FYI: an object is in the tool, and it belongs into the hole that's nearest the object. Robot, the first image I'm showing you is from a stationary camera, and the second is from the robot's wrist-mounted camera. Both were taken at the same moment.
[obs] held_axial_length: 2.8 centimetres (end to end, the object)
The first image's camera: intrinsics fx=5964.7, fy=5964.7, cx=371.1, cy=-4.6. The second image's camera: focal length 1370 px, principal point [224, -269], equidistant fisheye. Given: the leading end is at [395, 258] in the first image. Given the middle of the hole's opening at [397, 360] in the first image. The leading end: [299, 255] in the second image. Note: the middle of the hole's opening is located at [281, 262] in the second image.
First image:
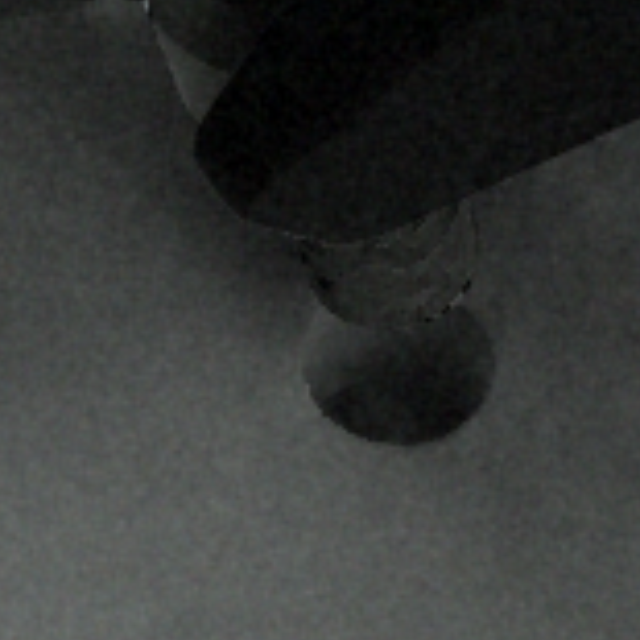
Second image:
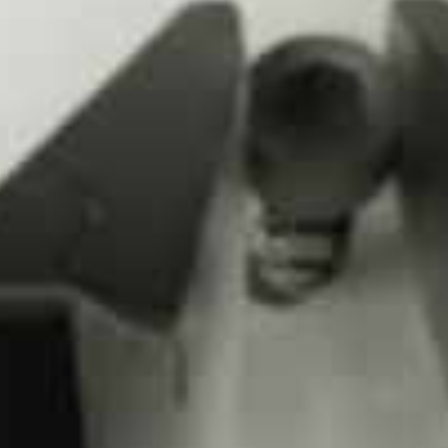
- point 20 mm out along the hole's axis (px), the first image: [417, 125]
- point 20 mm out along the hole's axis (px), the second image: [282, 215]
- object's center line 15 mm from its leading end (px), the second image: [310, 181]
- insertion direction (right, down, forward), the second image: [0.04, 0.55, 0.83]
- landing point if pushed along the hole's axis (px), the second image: [298, 268]
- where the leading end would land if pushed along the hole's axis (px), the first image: [389, 329]
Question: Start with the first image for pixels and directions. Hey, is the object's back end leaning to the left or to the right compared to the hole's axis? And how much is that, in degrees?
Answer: 12° left
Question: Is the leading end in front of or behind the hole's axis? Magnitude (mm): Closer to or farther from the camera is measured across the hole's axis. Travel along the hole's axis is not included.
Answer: 2 mm behind
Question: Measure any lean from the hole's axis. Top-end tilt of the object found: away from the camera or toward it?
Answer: The top end is tilted 5° toward the camera.
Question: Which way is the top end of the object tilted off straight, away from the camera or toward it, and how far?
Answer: Toward the camera, 5 degrees
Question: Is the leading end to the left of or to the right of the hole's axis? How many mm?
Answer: 0 mm
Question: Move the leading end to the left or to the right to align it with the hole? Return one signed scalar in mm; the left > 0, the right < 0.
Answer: 0
